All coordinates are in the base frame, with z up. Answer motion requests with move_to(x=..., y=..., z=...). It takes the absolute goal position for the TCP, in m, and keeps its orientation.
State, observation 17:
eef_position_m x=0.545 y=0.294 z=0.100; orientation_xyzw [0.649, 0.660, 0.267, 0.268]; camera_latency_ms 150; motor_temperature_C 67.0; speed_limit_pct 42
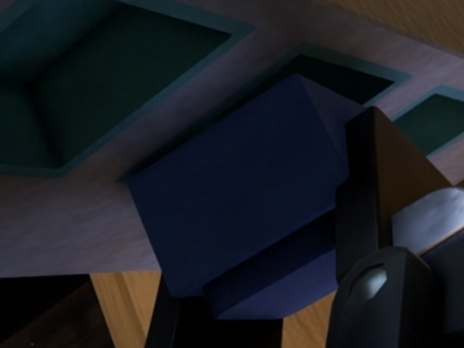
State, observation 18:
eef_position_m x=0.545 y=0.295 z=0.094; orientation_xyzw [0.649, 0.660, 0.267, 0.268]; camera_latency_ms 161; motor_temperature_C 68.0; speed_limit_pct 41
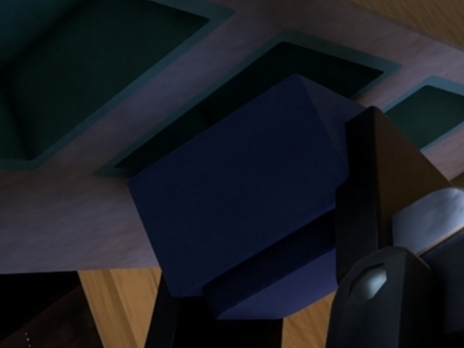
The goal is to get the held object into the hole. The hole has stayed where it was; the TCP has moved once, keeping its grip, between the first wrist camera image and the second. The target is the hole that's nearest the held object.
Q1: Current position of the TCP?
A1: x=0.545 y=0.295 z=0.094
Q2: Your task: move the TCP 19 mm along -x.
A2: move_to(x=0.526, y=0.295, z=0.094)
